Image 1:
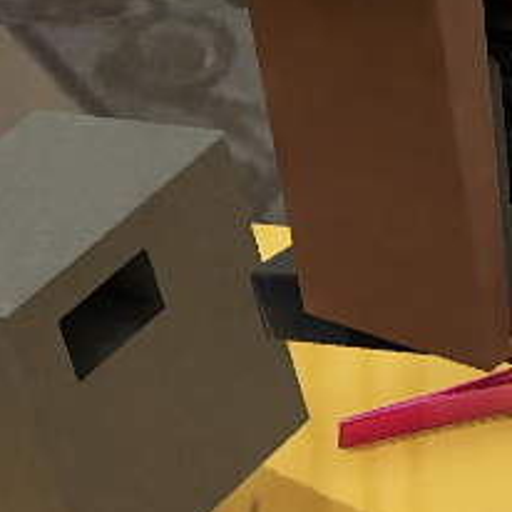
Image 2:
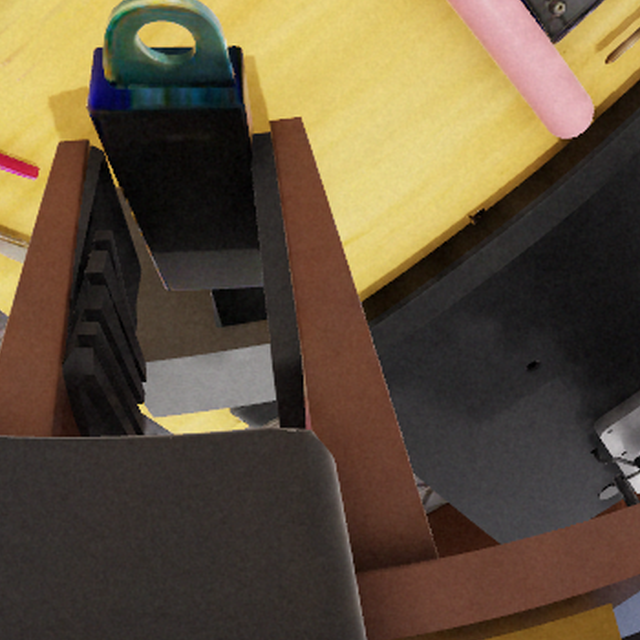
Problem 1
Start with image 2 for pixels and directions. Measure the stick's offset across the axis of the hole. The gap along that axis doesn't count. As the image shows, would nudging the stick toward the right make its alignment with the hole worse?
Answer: No

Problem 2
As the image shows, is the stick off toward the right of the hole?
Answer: No

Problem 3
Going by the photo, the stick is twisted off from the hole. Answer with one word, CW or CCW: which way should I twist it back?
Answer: CCW

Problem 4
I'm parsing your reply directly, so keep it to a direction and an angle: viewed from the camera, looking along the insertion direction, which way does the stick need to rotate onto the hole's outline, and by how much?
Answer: counterclockwise 7°

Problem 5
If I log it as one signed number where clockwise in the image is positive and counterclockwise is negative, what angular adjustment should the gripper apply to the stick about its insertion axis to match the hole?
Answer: -7°

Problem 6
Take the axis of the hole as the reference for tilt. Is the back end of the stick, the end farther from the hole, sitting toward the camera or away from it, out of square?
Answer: Toward the camera

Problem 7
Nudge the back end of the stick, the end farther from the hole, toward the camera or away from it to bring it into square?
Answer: Away from it

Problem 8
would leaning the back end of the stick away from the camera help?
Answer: yes

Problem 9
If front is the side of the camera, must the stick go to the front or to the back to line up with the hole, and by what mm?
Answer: To the back, 6.8 mm.

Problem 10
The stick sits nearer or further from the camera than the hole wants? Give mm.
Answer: Nearer, 6.8 mm.
